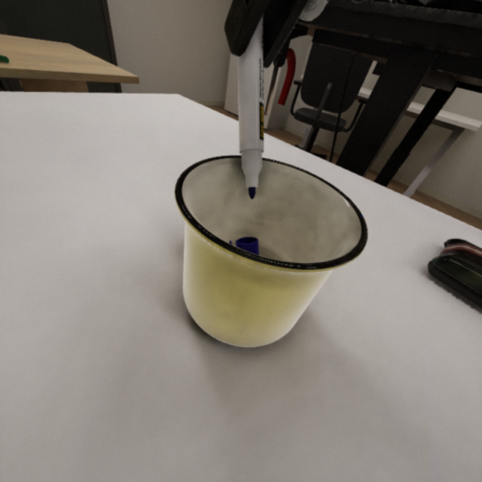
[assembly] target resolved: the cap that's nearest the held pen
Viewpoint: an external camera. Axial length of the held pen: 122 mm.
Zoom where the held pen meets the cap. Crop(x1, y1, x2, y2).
crop(210, 160, 340, 290)
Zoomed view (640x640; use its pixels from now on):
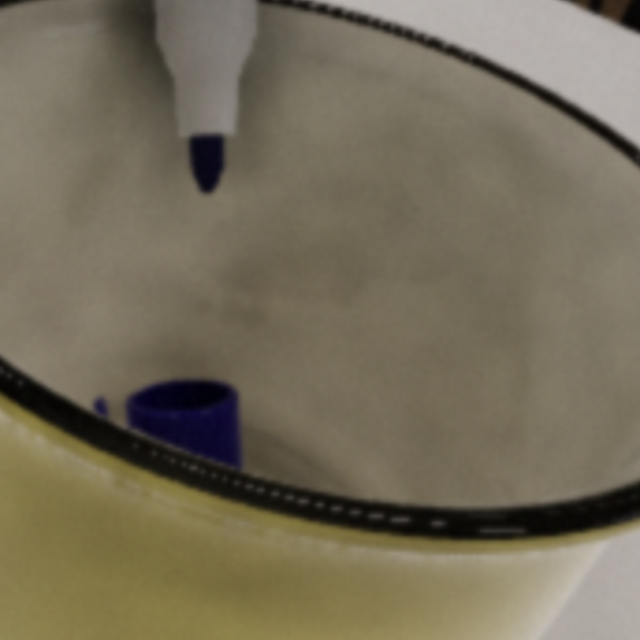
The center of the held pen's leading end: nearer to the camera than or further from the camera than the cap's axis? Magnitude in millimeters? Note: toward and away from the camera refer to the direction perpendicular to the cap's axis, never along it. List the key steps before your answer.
Leading end at [207, 194], cap at [181, 395]
Gap along the axis ≈ 26.9 mm
Pushed straight in, it lands at [222, 391]
Its miss has a component of 1.1 px further from the camera
Scale that way ≈ 2.24 px/mm
Offset = 1.1 / 2.24 = 0.5 mm
So: further, 0.5 mm
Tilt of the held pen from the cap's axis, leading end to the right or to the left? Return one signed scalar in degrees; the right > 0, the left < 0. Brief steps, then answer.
Leading end at [207, 194]
20 mm back along its center line: [205, 33]
If it were straight, that would be at [195, 32]
The difference has a component of 10.6 px to the right
At about 8.05 px/mm, that's 10.6 / 8.05 = 1.3 mm
Its back end leans asin(1.3 / 20) = 4° that way, so its leading end points to the left
So: -4
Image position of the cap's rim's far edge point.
[181, 381]
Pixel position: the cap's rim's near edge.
[181, 411]
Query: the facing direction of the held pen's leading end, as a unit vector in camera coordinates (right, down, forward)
[0.02, 0.98, 0.18]
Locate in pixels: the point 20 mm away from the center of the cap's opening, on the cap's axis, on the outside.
[168, 251]
